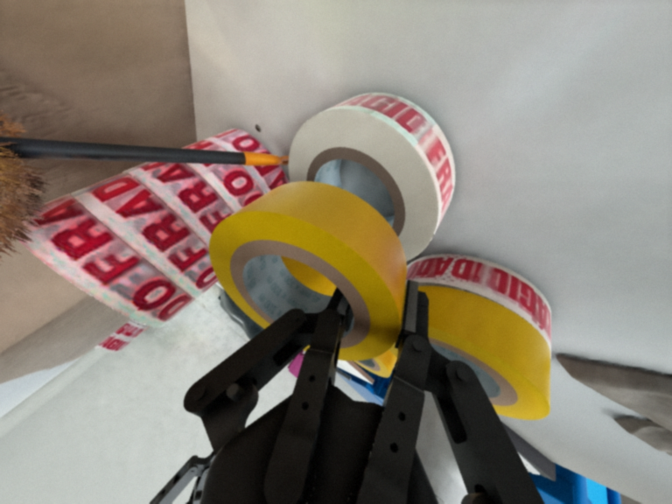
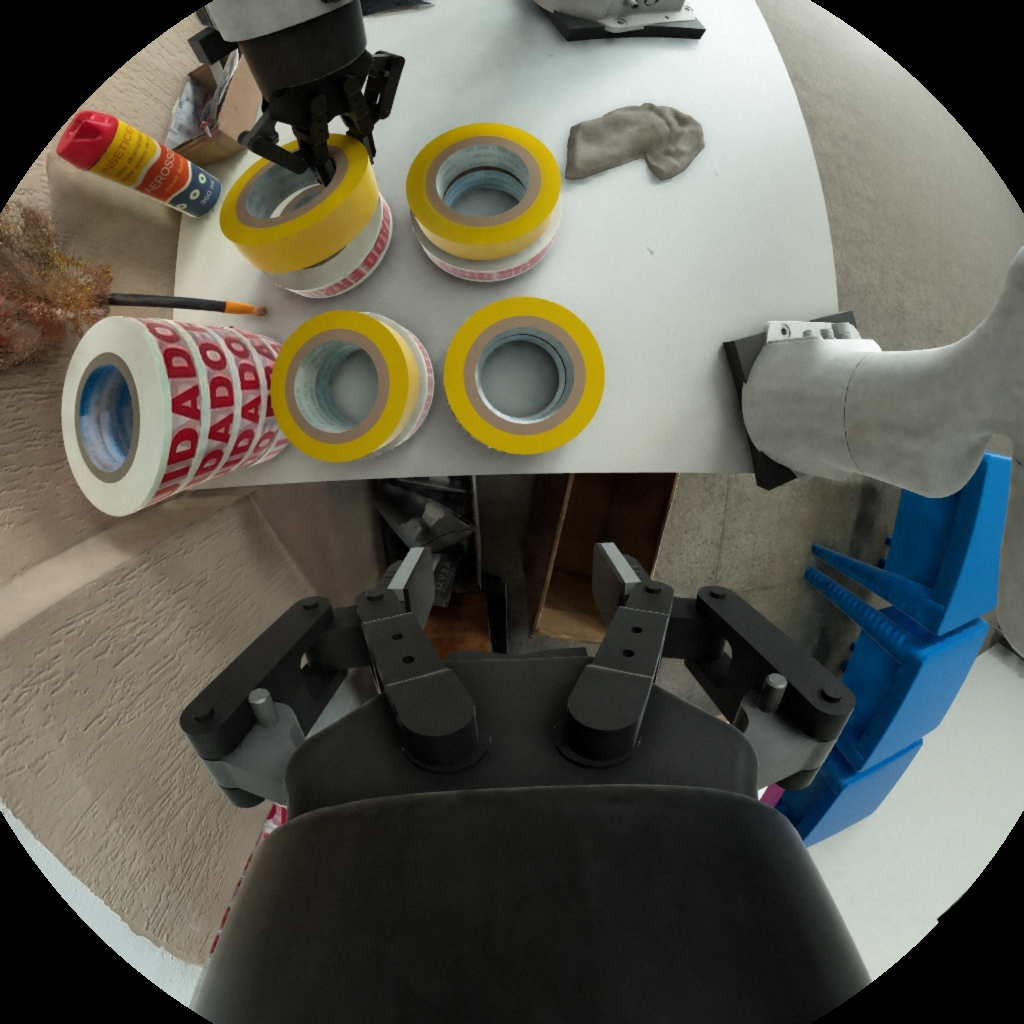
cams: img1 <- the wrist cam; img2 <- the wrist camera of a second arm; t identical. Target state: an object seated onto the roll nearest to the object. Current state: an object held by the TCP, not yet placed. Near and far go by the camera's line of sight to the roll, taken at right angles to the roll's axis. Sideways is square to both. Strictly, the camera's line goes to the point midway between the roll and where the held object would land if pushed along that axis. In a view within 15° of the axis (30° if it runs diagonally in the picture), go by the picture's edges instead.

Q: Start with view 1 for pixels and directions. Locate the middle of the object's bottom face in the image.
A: (321,262)
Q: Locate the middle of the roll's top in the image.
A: (350,206)
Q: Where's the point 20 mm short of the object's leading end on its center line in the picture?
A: (310,279)
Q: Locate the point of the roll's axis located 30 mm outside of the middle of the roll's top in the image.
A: (330,226)
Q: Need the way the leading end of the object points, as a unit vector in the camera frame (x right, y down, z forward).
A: [0.35, -0.59, 0.73]
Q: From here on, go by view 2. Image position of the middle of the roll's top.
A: (314,224)
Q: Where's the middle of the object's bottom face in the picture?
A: (307,213)
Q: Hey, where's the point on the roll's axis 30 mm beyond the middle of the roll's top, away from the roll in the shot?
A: (301,214)
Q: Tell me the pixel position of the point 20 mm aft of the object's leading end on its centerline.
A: (299,199)
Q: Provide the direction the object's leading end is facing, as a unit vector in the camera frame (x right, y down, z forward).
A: [-0.06, 0.02, 1.00]
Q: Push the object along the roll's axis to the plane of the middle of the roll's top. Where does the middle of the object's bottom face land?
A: (329,231)
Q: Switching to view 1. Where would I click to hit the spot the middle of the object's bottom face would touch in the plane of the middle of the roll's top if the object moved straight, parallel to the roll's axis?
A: (354,225)
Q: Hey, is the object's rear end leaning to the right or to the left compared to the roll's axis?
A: right
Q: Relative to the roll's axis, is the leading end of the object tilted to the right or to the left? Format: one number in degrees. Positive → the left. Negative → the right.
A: 5.8
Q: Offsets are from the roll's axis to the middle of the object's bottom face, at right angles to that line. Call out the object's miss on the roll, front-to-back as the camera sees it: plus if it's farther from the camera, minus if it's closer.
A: +14.9 mm
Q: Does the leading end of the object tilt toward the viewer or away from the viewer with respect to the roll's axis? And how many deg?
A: 17.0 degrees away
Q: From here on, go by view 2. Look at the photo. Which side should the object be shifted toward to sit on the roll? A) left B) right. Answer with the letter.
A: A
